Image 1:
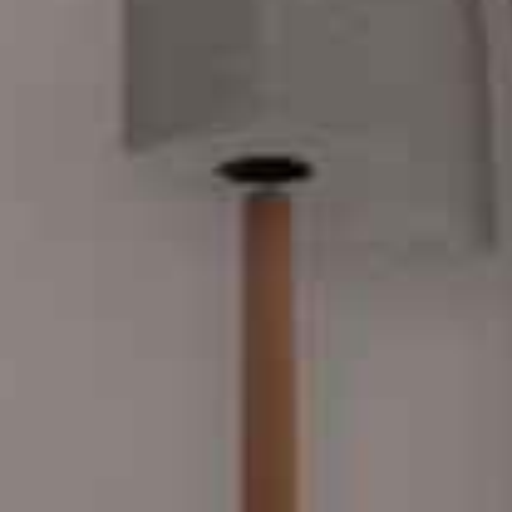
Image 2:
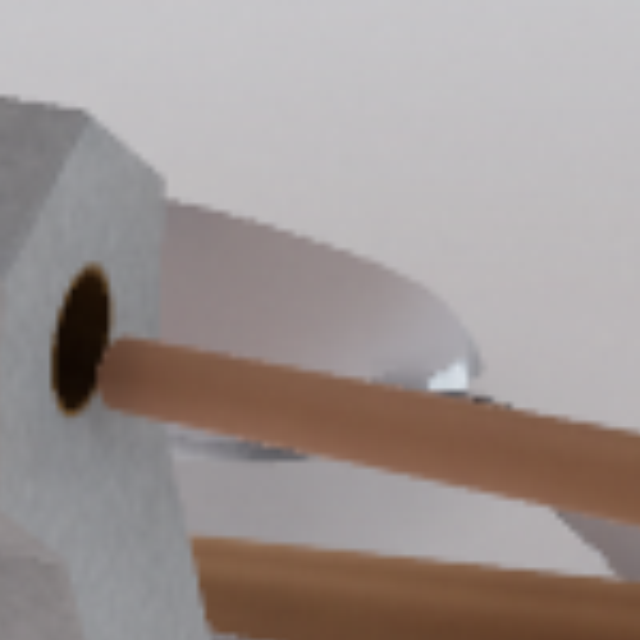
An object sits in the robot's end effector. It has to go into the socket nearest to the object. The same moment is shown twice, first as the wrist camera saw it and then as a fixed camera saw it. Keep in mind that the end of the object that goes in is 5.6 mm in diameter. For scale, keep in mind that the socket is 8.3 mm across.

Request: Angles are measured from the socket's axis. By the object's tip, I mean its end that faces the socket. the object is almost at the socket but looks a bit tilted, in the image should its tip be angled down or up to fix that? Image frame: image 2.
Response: its tip should be angled down.
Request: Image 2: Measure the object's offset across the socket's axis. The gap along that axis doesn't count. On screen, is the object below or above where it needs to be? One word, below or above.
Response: below
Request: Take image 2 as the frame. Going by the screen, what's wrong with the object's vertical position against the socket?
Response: It's low
